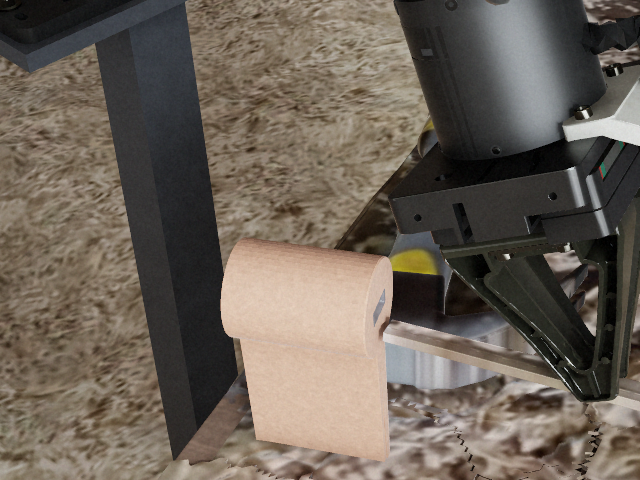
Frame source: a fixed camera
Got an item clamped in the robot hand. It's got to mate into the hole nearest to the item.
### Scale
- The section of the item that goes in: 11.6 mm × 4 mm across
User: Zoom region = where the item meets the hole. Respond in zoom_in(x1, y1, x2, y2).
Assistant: zoom_in(340, 250, 500, 410)
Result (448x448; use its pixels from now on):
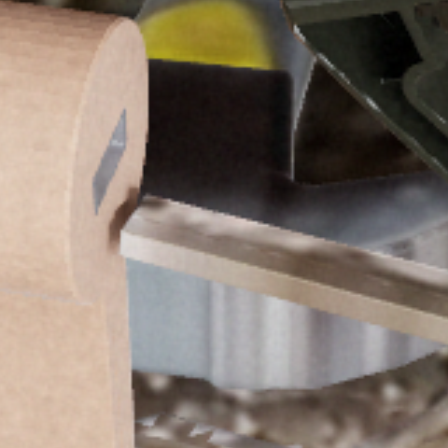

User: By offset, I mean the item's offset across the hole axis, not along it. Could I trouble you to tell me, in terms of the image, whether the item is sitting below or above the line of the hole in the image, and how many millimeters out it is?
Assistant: Below, 7.7 mm

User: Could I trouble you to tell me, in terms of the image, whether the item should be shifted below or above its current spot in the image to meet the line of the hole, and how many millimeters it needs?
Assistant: Above, 7.7 mm

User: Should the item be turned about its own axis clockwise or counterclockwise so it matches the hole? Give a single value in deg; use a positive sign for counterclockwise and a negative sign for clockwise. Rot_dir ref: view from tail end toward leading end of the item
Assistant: +12

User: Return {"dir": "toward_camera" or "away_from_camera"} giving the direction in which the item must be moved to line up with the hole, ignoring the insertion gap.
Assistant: {"dir": "toward_camera"}

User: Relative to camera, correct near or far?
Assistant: Near

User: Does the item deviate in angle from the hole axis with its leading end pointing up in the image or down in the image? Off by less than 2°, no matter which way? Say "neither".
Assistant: Up

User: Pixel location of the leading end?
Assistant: [129, 223]

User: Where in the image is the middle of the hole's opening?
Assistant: [110, 161]

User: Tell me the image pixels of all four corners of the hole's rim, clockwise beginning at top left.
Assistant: [122, 115], [124, 146], [97, 208], [95, 176]

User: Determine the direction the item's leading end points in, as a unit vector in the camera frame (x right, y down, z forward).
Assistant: [-0.91, -0.22, 0.34]

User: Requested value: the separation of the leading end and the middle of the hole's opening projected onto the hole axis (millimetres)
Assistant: 2.3

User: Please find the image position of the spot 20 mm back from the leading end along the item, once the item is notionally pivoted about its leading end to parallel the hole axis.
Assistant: [277, 245]

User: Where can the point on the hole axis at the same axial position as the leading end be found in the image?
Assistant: [127, 163]

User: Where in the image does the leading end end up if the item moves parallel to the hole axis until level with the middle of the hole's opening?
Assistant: [112, 221]
